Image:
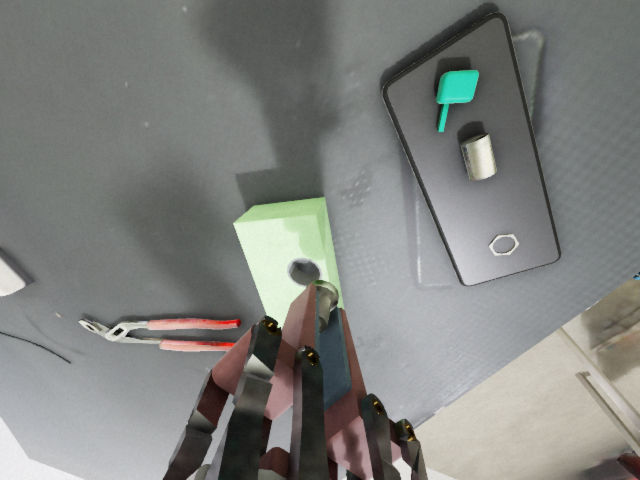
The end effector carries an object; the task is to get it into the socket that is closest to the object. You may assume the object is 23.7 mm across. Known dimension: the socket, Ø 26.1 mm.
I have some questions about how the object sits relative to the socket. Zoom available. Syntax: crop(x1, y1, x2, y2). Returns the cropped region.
crop(250, 200, 400, 350)
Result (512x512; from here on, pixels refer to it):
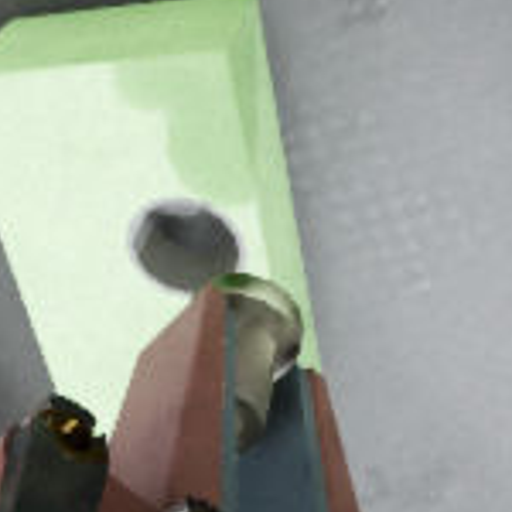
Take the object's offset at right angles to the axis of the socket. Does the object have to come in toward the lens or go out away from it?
out
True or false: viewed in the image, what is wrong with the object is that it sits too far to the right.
True
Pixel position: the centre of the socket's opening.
x=185, y=249
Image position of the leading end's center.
x=245, y=320
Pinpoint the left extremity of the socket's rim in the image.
x=133, y=232
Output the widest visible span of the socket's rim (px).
110 px
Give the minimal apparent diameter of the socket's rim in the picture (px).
86 px
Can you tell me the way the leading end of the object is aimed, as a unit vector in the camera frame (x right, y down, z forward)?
[0.19, -0.46, 0.87]
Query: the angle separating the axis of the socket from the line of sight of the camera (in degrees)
38°
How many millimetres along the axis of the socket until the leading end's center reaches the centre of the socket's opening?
29 mm
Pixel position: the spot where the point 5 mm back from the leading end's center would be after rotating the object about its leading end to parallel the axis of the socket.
x=241, y=336
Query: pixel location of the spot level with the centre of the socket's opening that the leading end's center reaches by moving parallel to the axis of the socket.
x=265, y=239
